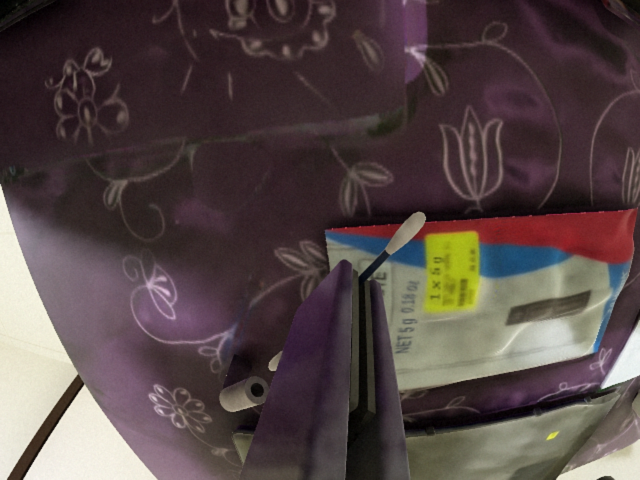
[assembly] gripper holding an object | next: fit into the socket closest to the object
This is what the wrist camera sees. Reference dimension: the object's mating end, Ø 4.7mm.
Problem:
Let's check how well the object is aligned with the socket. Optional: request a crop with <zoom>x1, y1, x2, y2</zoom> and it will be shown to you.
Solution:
<zoom>210, 320, 310, 420</zoom>
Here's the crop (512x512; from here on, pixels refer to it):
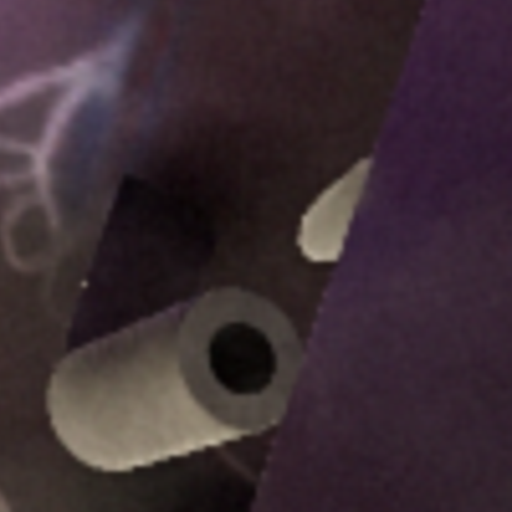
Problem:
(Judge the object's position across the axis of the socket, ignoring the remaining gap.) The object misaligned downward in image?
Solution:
No
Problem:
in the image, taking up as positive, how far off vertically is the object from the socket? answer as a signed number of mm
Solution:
+6 mm
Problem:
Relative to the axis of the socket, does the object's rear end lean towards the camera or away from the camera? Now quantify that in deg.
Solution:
Can't tell exactly from this view: somewhere between 11 degrees towards and 24 degrees away. I'd look again from closer, or from another side.
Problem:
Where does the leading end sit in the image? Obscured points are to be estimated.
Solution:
(310, 249)
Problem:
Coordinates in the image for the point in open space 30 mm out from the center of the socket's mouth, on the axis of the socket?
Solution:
(463, 271)
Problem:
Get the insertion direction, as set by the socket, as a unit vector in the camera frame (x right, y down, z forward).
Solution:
[-0.64, 0.53, 0.56]
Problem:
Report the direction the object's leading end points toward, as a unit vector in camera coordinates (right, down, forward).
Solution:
[-0.58, 0.70, 0.41]
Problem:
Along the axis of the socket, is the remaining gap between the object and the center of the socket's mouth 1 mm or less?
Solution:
no
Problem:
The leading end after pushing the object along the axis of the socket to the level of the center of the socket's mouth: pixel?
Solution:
(214, 292)
